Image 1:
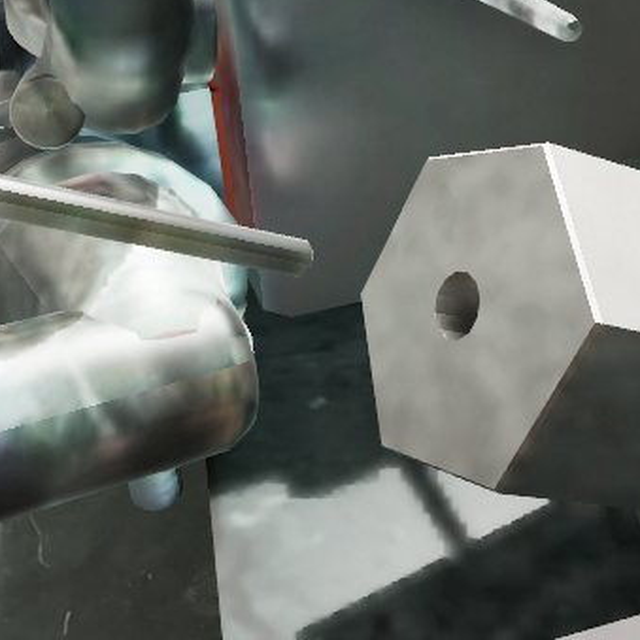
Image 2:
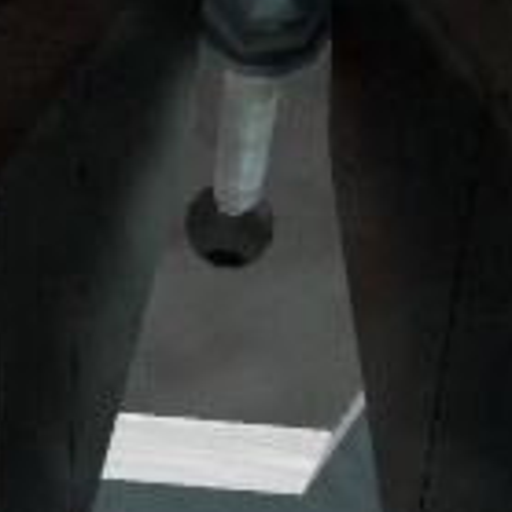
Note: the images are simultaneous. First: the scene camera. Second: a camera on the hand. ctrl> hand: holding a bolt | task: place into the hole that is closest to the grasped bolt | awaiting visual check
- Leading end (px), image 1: (305, 259)
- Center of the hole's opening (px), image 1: (456, 305)
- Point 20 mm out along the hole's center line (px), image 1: (315, 276)
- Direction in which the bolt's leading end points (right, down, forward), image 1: [0.90, 0.21, 0.38]
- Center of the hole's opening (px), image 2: (229, 224)
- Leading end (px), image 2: (237, 190)
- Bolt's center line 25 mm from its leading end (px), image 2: (247, 116)
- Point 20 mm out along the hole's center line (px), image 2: (236, 176)
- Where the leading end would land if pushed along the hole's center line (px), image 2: (230, 241)
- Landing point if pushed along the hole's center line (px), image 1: (457, 292)
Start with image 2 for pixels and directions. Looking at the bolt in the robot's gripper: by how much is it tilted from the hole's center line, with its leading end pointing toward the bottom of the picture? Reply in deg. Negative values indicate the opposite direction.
0
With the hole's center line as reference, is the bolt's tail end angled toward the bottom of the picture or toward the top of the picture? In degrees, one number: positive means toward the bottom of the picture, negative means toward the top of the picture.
0
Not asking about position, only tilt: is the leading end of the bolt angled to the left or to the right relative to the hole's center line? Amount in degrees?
0°
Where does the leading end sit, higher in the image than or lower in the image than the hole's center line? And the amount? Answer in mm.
Lower, 2 mm
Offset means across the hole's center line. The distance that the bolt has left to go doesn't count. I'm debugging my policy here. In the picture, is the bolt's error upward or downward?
Downward
